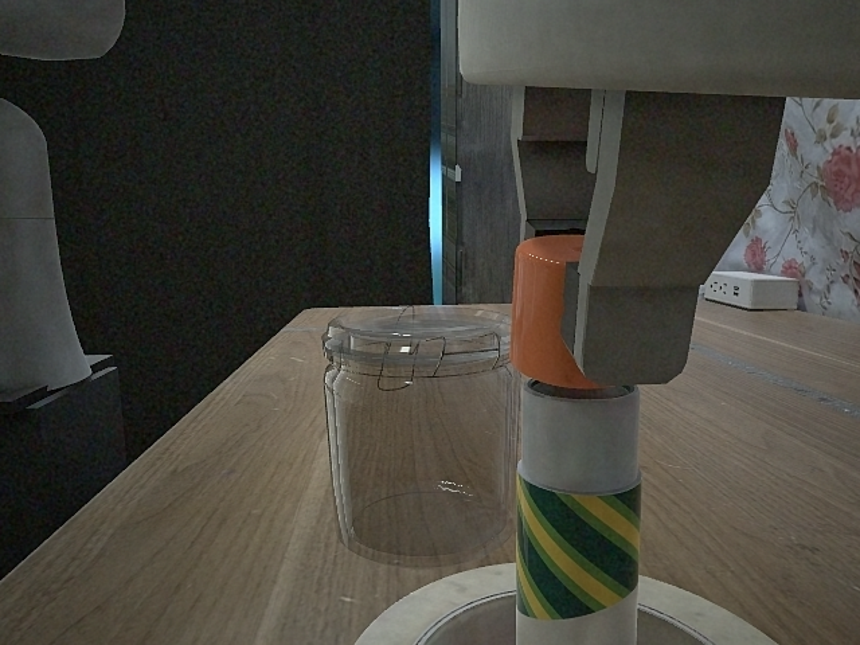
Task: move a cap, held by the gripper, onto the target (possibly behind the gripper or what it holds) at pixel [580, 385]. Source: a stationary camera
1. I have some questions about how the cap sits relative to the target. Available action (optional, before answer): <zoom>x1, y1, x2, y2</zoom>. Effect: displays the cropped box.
<zoom>390, 240, 670, 520</zoom>
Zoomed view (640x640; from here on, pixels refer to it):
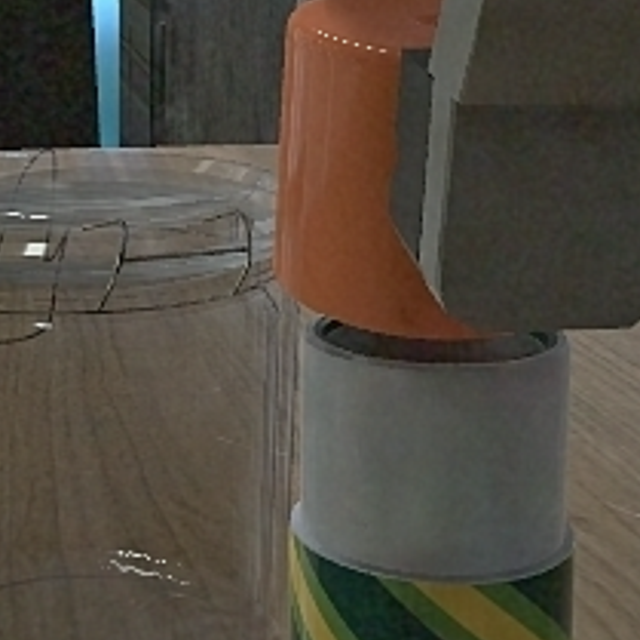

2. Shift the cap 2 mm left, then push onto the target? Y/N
No. That move goes the wrong way. Swing the cap's top 4.0° left and 11.4° farther from the camera, pivoting on its lower end. Shift the cap 2 mm right. Then guide it straight on.
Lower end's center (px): [416, 275]
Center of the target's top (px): [433, 331]
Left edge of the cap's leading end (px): [273, 261]
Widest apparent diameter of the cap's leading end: 295 px
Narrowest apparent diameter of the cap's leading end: 115 px
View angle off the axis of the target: 75.7°
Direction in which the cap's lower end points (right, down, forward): [-0.01, 0.93, 0.35]
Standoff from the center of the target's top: 5 mm
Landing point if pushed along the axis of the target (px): [415, 330]
